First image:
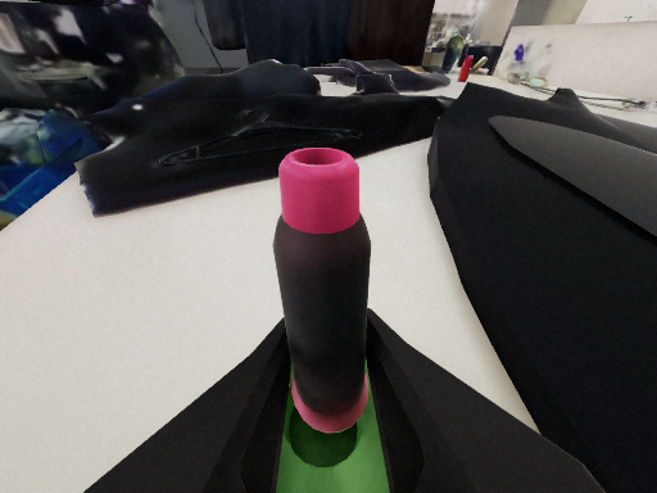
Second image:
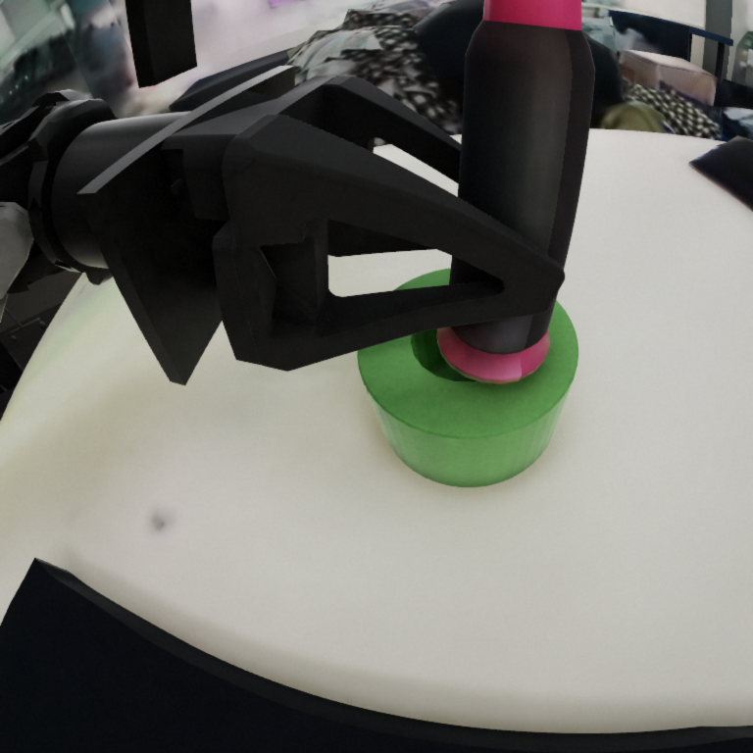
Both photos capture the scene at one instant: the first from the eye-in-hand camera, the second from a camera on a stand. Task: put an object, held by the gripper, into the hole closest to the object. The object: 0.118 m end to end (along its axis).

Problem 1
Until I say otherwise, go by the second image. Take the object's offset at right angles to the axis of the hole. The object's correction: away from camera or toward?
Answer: Away from the camera.

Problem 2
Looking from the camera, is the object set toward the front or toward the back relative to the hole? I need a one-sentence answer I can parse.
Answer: It is set toward the front.

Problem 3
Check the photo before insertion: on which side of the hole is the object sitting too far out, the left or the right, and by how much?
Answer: The right, 9.4 mm

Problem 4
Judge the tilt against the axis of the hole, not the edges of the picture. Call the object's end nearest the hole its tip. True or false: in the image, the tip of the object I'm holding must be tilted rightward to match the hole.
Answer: True
